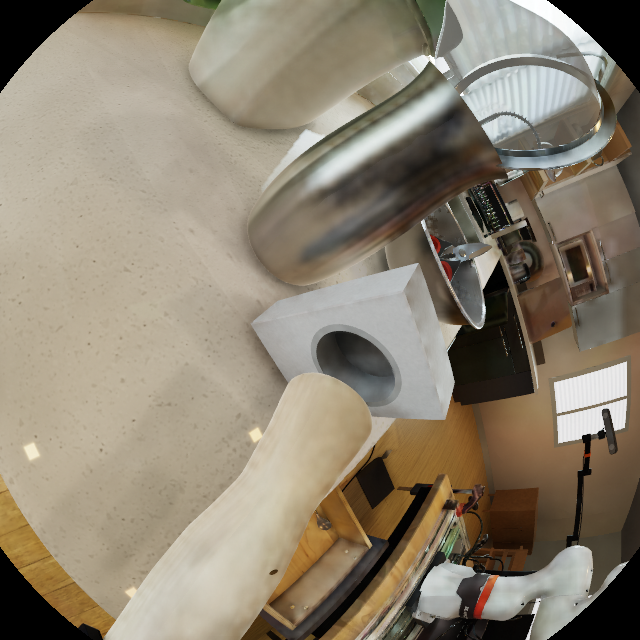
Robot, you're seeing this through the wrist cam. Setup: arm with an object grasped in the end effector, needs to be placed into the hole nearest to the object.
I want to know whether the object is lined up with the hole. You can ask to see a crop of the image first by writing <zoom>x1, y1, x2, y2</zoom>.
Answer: <zoom>90, 280, 440, 630</zoom>
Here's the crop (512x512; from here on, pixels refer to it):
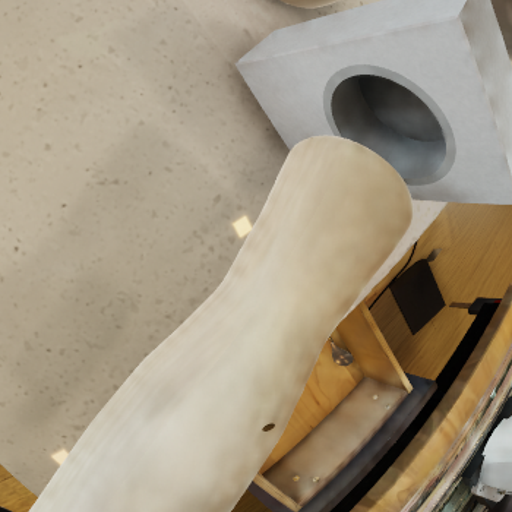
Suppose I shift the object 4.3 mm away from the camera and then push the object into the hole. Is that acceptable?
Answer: Not yet. That move goes the wrong way. Swing the object's tail end 3° left, pivoting on its leading end. Shift the object 4.3 mm towards the camera. Then slide it straight in.
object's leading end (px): [356, 179]
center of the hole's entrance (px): [386, 131]
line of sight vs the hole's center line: 51°
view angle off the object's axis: 60°
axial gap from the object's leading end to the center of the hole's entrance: 19.5 mm
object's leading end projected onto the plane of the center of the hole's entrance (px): [383, 138]
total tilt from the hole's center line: 3°
